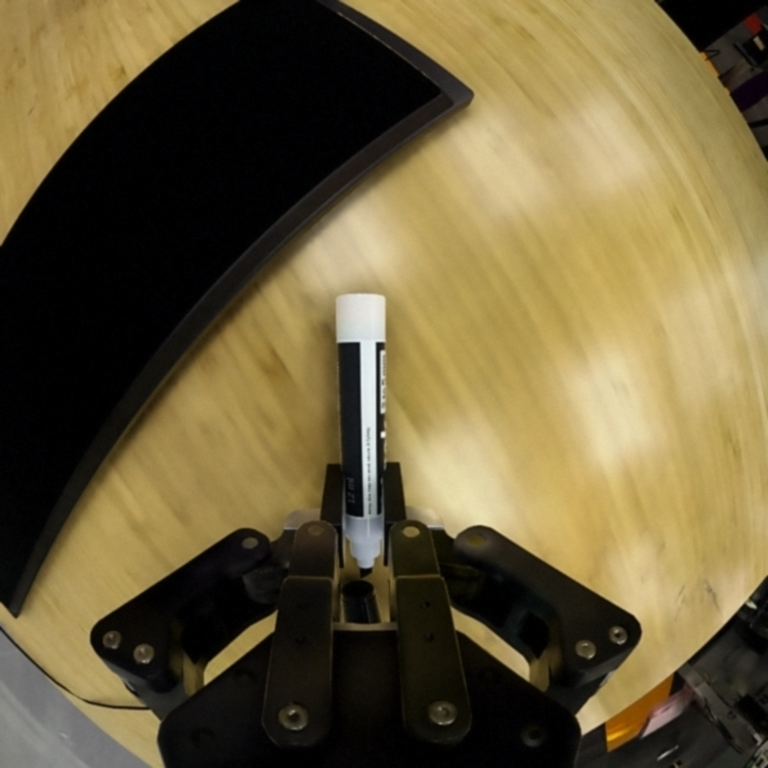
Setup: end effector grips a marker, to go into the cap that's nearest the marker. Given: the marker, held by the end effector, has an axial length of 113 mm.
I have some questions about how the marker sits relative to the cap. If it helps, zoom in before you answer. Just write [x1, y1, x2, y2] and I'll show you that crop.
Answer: [280, 500, 430, 650]
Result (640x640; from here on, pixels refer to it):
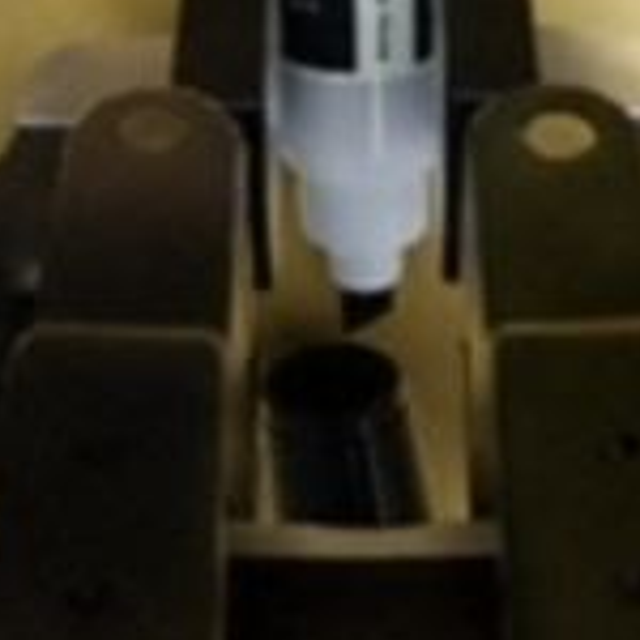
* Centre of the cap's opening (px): (329, 379)
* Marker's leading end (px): (359, 329)
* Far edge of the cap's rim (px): (325, 345)
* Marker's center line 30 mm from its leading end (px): (350, 64)
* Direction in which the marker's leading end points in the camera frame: [0.01, 1.00, 0.09]
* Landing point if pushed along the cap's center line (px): (370, 406)
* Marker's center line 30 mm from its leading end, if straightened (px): (322, 67)
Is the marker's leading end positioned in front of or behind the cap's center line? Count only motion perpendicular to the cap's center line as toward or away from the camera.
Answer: In front
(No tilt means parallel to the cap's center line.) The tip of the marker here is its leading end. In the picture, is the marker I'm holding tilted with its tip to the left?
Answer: Yes
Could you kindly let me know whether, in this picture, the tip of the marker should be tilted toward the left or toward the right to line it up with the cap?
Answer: The tip should be tilted toward the right.
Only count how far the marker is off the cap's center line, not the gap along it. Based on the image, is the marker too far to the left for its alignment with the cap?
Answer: No
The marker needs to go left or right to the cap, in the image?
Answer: Left
